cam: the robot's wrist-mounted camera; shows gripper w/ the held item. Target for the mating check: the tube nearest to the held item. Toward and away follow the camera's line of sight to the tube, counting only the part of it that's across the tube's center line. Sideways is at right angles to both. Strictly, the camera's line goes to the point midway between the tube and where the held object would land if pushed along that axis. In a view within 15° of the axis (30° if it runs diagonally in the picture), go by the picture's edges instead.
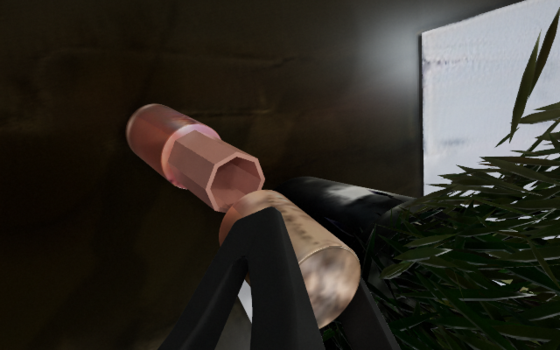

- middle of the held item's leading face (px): [256, 227]
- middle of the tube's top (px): [236, 184]
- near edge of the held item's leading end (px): [228, 208]
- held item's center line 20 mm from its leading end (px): [289, 259]
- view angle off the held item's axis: 40 degrees
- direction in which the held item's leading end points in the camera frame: [-0.50, -0.36, 0.79]
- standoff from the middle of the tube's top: 6.7 mm
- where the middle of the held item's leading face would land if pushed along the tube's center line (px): [245, 219]
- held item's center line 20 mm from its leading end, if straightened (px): [292, 254]
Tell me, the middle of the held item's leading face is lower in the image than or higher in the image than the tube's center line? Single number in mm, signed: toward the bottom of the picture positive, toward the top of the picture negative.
+7.5
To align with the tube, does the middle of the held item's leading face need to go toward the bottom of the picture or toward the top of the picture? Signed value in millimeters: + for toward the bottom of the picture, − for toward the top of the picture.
-7.5
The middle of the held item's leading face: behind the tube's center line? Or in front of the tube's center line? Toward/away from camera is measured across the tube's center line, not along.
behind
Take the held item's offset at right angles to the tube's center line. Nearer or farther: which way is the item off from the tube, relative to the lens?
Farther
